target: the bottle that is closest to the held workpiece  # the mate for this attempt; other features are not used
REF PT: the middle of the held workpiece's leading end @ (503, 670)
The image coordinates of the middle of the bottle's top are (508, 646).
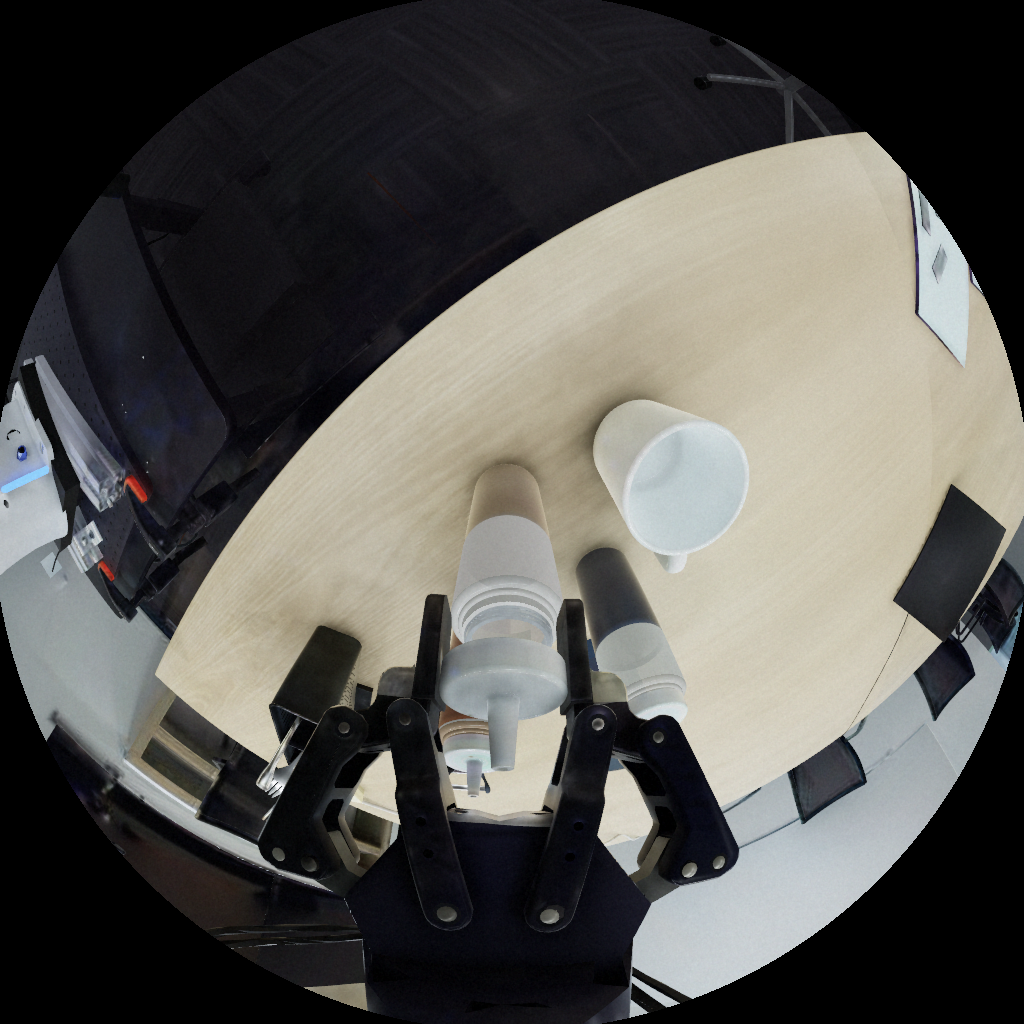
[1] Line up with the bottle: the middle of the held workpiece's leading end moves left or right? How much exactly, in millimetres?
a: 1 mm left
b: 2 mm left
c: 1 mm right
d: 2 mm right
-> d

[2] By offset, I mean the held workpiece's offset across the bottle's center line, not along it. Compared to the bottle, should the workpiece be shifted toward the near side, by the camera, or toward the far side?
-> Toward the far side, 12 mm.

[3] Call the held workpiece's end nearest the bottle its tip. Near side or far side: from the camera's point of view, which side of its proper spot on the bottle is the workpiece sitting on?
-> Near side

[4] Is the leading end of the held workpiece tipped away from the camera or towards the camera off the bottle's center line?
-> towards

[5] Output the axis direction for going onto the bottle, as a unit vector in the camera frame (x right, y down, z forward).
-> [-0.02, -0.44, 0.90]

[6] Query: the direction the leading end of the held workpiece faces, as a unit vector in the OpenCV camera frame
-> [-0.01, -0.58, 0.82]

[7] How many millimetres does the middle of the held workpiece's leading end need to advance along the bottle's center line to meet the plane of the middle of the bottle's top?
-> 22 mm

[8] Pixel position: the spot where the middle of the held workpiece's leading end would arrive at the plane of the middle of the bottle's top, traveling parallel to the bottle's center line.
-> (503, 625)
